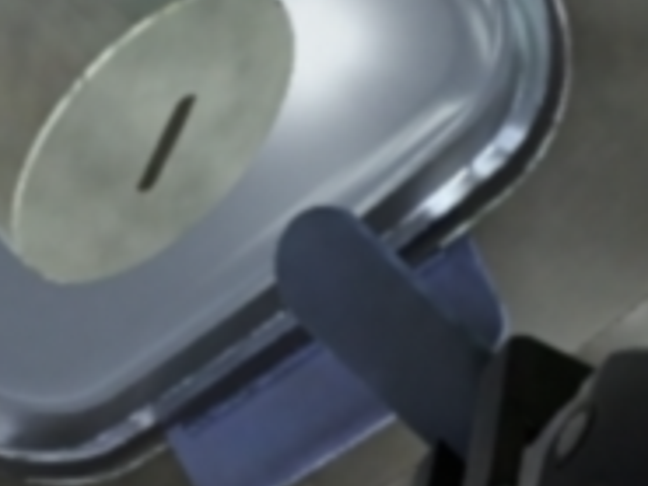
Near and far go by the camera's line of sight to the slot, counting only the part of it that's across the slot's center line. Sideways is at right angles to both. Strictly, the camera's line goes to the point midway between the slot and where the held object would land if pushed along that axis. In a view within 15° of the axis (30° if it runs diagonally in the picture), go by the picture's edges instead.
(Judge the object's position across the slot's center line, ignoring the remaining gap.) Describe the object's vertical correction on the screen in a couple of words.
Move it down

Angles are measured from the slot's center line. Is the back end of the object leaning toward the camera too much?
Yes

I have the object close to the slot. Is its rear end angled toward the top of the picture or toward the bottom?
Bottom

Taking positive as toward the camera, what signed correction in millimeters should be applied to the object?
-2.5 mm

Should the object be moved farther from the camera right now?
Yes
